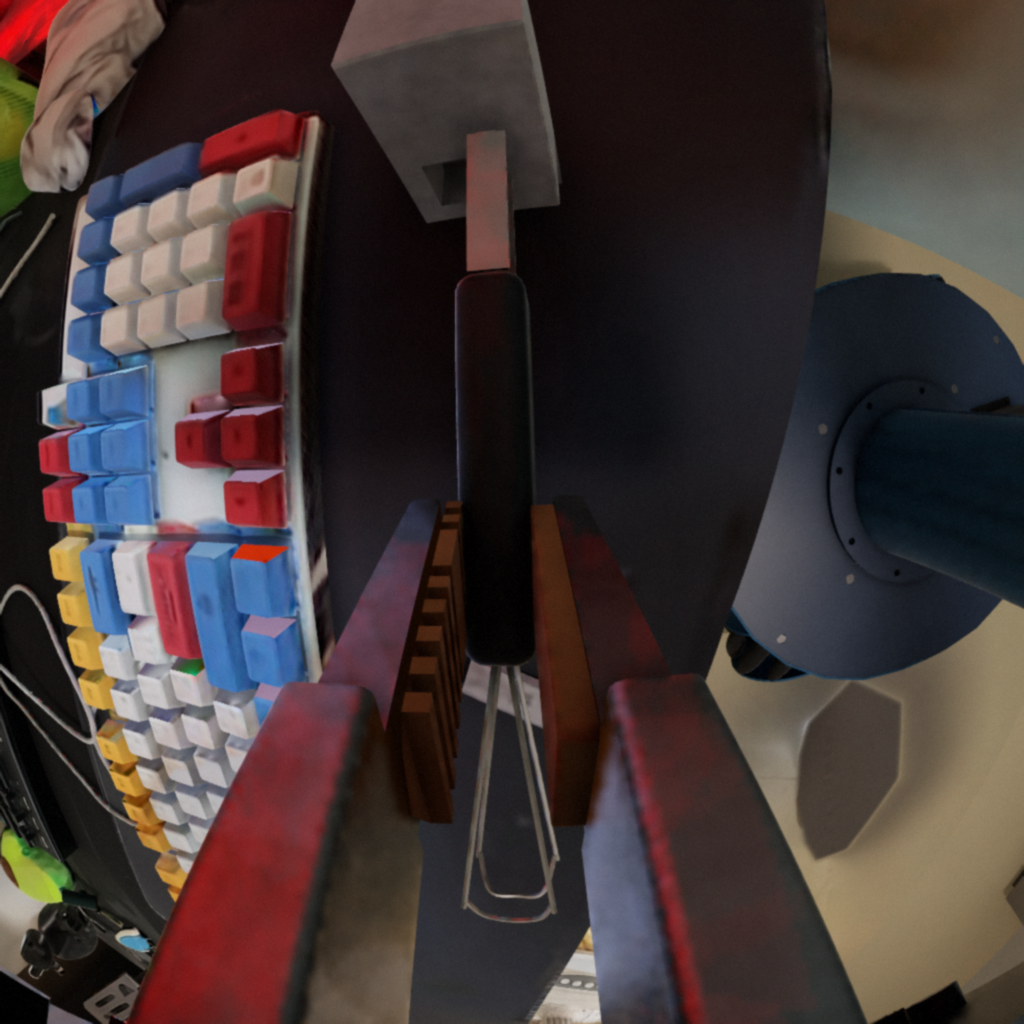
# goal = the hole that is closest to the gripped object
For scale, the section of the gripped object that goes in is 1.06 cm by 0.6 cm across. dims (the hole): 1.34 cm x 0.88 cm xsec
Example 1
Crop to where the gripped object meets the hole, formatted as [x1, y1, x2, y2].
[240, 0, 730, 490]
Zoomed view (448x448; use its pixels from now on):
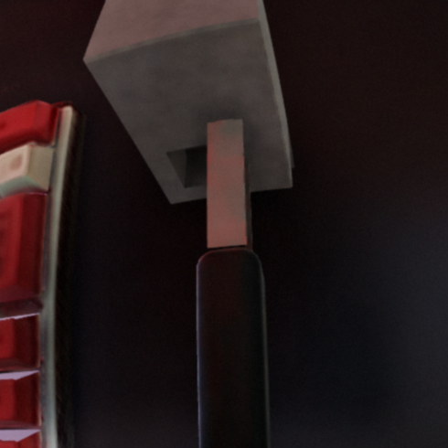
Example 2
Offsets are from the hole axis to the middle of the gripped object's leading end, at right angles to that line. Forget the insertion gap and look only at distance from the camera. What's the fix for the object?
Move it away from the camera.
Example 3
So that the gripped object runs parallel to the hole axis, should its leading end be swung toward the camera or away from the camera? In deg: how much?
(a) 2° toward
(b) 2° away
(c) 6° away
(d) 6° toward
c
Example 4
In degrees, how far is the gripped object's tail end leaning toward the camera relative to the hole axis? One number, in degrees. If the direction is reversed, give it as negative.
-6
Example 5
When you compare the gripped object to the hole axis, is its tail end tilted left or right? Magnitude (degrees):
Right, 1°
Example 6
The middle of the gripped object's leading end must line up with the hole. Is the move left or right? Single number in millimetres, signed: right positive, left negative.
-7
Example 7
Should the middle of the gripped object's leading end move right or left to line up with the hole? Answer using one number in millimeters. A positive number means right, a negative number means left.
-7
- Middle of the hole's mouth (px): (194, 167)
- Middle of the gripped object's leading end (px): (229, 136)
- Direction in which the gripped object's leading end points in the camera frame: [-0.03, -1.00, -0.03]
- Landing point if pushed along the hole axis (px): (229, 113)
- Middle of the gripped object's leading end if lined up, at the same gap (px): (193, 190)
